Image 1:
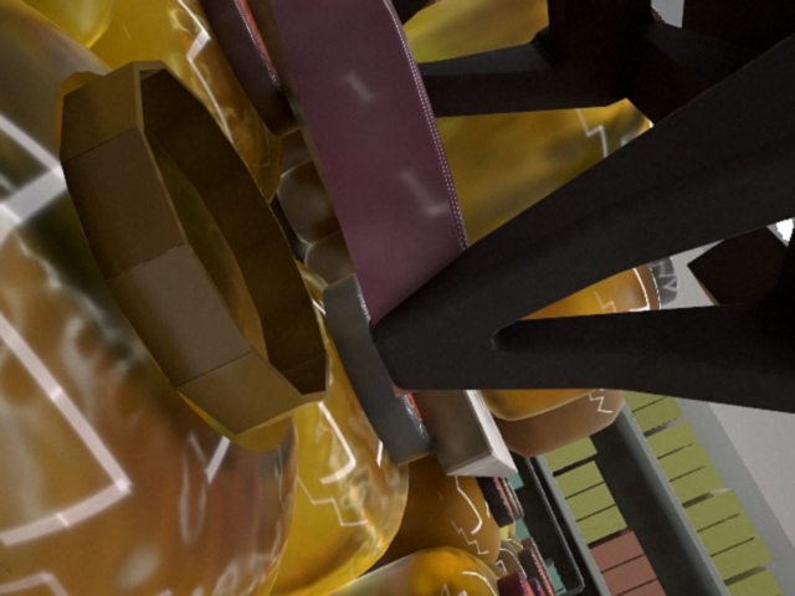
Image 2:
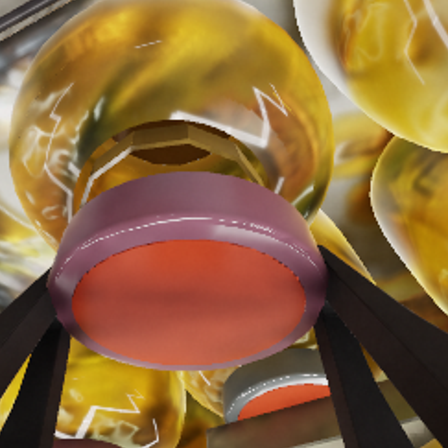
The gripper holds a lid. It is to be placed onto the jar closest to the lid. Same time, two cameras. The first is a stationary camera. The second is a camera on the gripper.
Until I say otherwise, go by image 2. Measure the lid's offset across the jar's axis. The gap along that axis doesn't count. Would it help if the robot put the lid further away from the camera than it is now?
No
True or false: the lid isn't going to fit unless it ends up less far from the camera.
True
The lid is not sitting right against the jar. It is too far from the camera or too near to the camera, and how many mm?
Too far from the camera, by 3 mm.
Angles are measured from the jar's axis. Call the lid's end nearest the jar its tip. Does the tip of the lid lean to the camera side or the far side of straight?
It leans to the camera side, by 9.5°.
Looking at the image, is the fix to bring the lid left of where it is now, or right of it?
The fix is to bring it left.
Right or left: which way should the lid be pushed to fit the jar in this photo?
It should be pushed to the left.
